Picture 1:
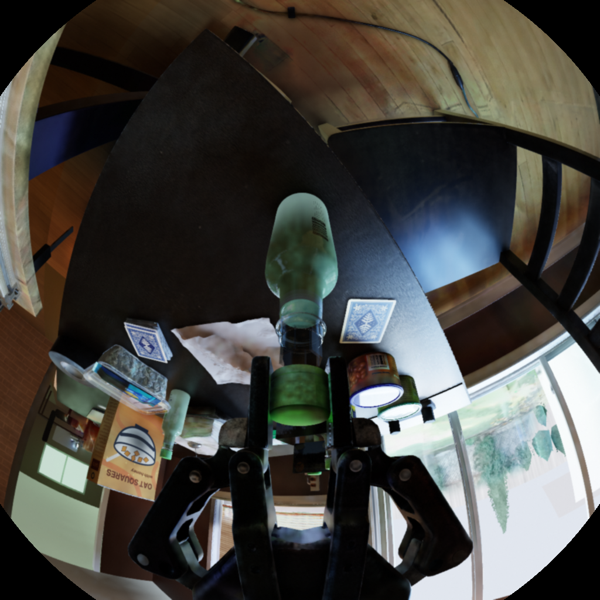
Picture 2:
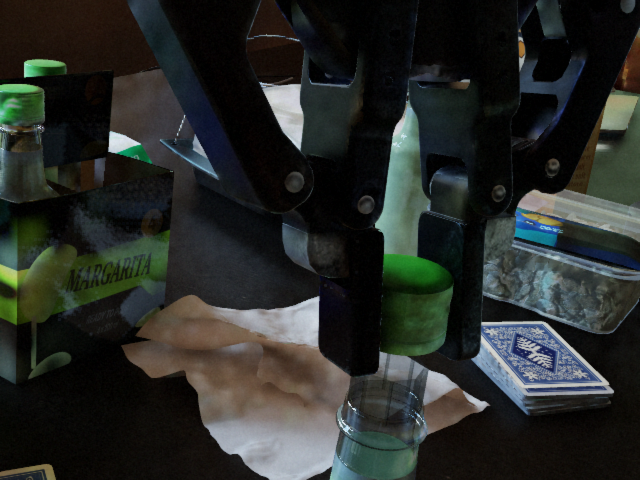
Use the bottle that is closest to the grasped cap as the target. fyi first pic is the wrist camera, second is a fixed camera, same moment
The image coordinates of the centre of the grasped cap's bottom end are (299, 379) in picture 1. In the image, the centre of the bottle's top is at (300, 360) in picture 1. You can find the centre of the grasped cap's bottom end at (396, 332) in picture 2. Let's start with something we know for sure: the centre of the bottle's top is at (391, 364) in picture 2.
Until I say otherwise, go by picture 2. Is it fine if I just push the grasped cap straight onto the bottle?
Yes. It's lined up and straight, so slide it straight on.
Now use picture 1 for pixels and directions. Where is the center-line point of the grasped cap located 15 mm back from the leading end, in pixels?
(299, 410)
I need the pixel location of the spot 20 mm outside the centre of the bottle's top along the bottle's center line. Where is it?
(299, 400)
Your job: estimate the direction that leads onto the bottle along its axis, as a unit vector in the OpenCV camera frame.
[0.01, -0.68, 0.73]
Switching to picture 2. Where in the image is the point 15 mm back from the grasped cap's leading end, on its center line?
(404, 281)
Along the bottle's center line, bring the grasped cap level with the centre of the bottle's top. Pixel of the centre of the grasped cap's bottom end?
(391, 364)
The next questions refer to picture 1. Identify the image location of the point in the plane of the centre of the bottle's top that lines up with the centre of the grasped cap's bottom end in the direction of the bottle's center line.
(299, 360)
